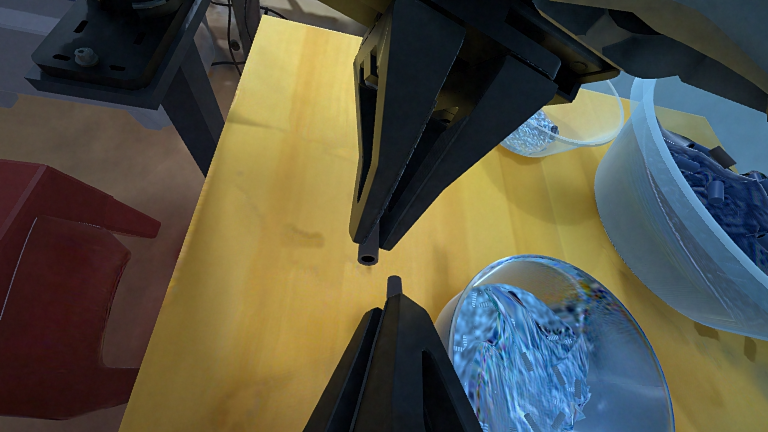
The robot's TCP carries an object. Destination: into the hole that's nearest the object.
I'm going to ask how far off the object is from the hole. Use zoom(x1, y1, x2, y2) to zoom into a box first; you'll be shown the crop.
zoom(340, 180, 460, 300)
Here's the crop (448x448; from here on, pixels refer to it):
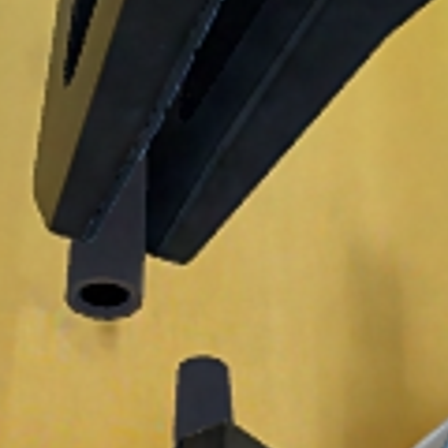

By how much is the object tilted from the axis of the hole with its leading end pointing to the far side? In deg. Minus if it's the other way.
5

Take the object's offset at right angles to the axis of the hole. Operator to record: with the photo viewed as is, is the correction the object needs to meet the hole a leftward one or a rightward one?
Leftward

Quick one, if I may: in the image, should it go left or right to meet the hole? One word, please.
left

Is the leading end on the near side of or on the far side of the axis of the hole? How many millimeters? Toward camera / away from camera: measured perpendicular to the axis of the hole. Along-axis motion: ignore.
Near side, 15 mm

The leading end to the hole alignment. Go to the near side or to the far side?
Far side

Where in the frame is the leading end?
(203, 370)

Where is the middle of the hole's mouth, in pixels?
(104, 298)

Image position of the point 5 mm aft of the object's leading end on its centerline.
(203, 421)

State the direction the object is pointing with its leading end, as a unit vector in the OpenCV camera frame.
[0.01, -0.70, 0.72]

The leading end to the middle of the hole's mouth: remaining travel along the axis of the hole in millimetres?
16 mm

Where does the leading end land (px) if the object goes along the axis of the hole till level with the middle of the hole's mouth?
(204, 219)
